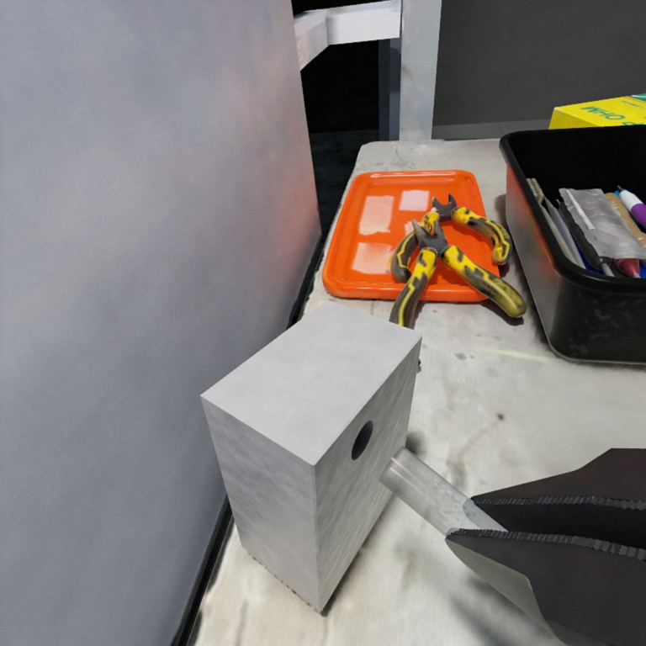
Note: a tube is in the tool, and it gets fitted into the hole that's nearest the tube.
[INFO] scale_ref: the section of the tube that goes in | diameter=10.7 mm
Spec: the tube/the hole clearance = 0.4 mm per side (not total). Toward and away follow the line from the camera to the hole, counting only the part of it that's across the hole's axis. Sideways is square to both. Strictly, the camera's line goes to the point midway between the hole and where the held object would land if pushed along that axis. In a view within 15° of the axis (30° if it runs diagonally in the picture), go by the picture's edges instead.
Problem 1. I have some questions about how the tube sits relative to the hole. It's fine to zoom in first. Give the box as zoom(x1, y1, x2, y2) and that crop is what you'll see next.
zoom(290, 390, 490, 590)
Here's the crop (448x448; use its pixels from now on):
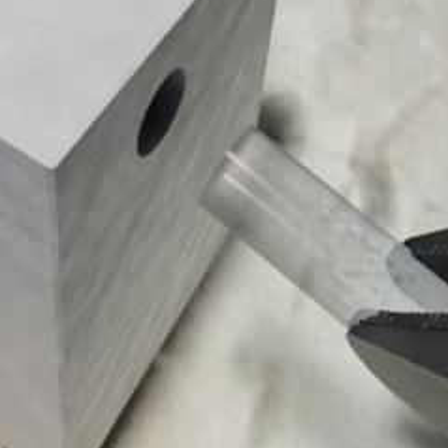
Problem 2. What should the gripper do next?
Swing the tube's back end 11° toward the top of the picture and 6° to the near side, pivoting on its leading end. Shift the tube 2 mm toward the top of the picture. Then guide it straight in.
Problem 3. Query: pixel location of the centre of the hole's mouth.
[162, 112]
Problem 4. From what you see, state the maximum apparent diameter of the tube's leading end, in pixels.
95
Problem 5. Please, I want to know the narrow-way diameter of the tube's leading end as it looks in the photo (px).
11
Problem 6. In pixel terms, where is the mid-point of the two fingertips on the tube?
[373, 305]
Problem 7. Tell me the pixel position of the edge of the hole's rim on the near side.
[148, 104]
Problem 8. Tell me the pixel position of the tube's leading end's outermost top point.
[253, 124]
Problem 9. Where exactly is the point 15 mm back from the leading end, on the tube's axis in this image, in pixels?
[341, 258]
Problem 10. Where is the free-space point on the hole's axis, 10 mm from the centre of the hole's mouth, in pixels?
[237, 153]
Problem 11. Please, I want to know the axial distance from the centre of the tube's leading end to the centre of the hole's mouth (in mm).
9
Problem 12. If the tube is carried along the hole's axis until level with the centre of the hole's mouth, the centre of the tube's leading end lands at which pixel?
[155, 124]
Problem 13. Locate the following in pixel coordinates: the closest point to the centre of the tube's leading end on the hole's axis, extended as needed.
[232, 150]
